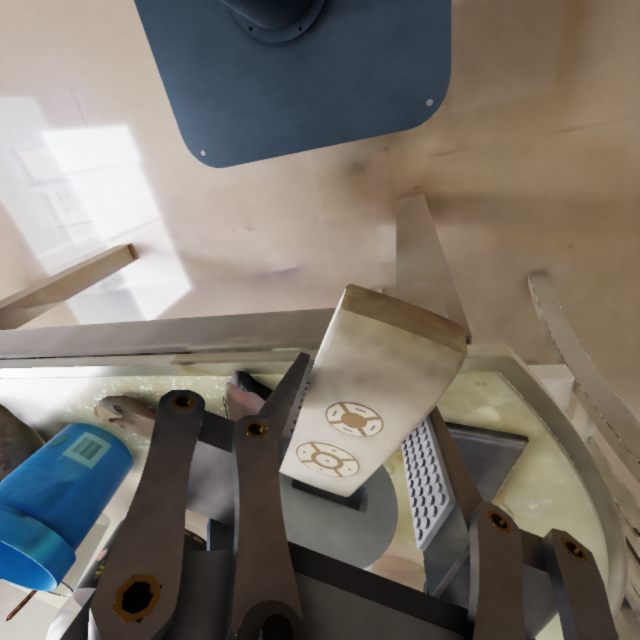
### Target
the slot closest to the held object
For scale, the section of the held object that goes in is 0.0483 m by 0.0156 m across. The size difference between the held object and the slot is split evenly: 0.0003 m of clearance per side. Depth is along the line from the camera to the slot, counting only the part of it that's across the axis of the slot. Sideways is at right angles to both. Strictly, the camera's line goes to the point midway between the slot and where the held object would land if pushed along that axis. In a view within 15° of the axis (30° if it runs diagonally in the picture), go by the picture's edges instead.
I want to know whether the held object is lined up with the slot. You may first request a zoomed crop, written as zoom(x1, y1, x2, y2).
zoom(170, 200, 520, 550)
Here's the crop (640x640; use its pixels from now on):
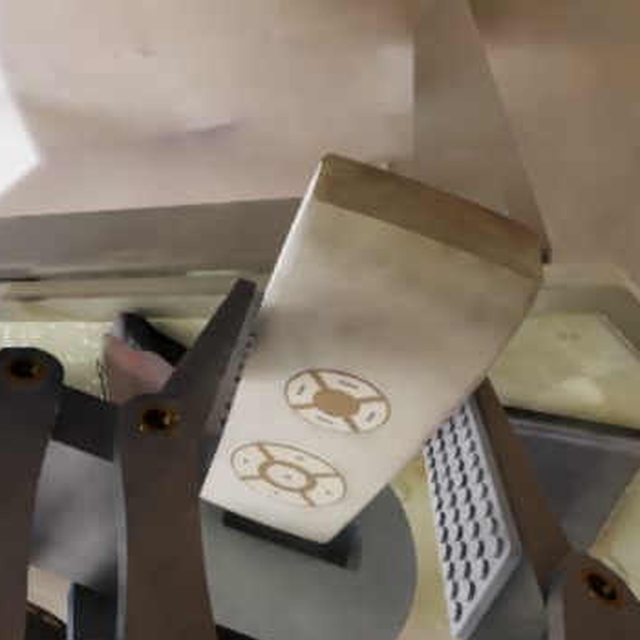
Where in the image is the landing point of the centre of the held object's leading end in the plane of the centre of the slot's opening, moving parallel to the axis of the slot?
(254, 518)
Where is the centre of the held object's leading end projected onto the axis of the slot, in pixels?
(302, 510)
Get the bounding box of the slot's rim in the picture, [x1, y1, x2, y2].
[220, 481, 363, 573]
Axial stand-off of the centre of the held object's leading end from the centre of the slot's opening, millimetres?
10.0 mm
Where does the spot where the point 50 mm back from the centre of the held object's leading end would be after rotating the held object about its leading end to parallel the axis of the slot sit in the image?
(304, 409)
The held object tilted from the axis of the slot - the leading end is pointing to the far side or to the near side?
far side
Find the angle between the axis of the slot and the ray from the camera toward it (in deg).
32.3 deg
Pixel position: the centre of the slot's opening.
(294, 526)
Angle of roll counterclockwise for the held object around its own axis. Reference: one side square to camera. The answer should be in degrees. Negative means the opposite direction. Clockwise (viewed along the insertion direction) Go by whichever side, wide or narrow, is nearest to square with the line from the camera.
15.6
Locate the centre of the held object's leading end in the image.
(261, 502)
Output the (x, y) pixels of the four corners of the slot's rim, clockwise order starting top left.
(232, 481), (363, 527), (360, 573), (220, 524)
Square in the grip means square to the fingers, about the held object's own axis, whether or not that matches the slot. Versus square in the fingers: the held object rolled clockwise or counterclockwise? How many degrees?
clockwise, 0.2 deg
